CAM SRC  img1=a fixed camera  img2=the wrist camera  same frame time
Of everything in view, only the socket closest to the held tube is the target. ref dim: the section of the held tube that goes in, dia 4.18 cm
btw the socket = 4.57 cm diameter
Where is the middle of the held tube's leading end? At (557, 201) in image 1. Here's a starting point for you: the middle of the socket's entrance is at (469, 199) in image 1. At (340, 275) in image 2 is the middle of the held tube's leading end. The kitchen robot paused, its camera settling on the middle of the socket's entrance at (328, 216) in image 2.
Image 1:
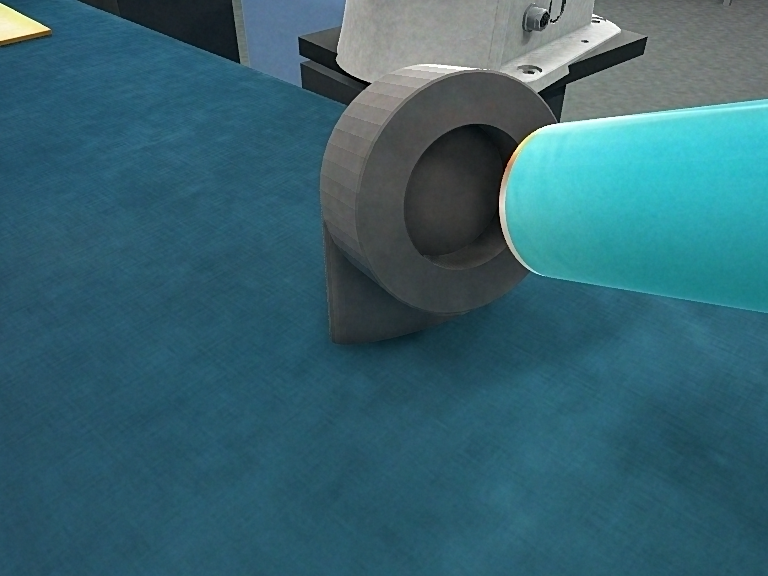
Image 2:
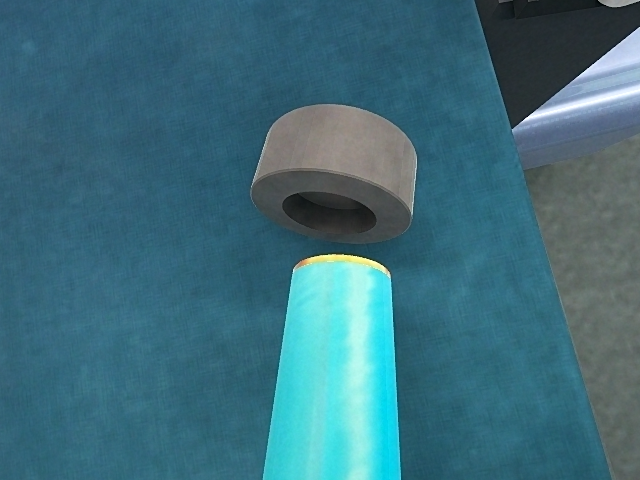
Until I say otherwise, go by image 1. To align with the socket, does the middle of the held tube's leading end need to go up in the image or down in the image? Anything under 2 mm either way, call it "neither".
down
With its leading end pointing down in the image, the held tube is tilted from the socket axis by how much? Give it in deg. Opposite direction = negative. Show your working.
Leading end at (557, 201)
30 mm back along its center line: (647, 203)
If it were straight, that would be at (638, 229)
The difference has a component of 28.0 px up in the image
At about 4.34 px/mm, that's 28.0 / 4.34 = 6.5 mm
Its tail end leans asin(6.5 / 30) = 13° that way, so its leading end points down in the image
=> 13
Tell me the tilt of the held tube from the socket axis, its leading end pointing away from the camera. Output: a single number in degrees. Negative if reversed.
0
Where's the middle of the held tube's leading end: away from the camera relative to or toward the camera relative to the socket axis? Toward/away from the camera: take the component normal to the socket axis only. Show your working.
Image 1: leading end at (557, 201), socket at (469, 199)
Image 2: leading end at (340, 275), socket at (328, 216)
Let g be the gap along the axis, d the offset away from image 1's camera, and s the offset downward in image 1
s ≈ -8.3 mm
In image 1 it looks 22.3 mm out along the axis: 0.58 g + 0.82 d + 0.03 s = 22.3
In image 2 it looks 24.2 mm out along the axis: 0.92 g + 0.16 d + 0.37 s = 24.2
Solving: g = 28.3 mm, d = 7.4 mm
=> away
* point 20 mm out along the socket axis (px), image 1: (507, 215)
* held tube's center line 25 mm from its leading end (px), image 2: (338, 335)
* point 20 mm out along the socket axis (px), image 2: (320, 255)
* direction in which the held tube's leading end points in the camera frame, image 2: [0.08, -0.86, 0.49]
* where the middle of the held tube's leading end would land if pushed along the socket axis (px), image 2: (350, 216)
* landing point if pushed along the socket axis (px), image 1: (498, 181)
